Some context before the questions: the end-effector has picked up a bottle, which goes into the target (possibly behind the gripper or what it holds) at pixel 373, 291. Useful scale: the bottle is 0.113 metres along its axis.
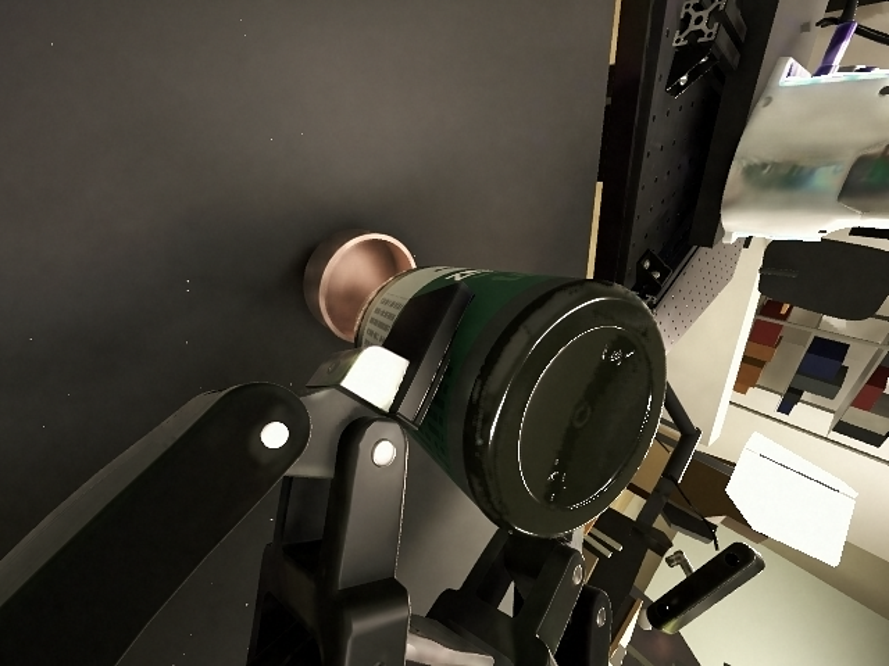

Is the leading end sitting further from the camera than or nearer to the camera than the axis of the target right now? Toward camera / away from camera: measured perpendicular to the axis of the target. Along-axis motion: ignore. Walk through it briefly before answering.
Leading end at (401, 328), target at (373, 291)
Gap along the axis ≈ 8.9 mm
Pushed straight in, it lands at (391, 323)
Its miss has a component of 30.6 px further from the camera
Scale that way ≈ 1.64 px/mm
Offset = 30.6 / 1.64 = 18.7 mm
=> Further
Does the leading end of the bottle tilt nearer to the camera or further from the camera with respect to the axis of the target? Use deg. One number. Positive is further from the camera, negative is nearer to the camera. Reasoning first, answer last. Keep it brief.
If it were straight, the bottle would be seen about 42° from end-on
It's seen about 25° from end-on
Its back end leans 42 - 25 = 17° nearer to the camera, so its leading end points further from the camera
=> 17
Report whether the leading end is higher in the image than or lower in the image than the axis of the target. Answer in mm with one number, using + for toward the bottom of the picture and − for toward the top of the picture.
10.1
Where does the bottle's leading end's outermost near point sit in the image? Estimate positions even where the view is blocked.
(359, 308)
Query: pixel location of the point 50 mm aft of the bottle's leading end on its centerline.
(453, 353)
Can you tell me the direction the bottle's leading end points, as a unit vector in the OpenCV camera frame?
[-0.49, -0.19, 0.85]
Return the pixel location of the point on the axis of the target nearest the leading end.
(383, 296)
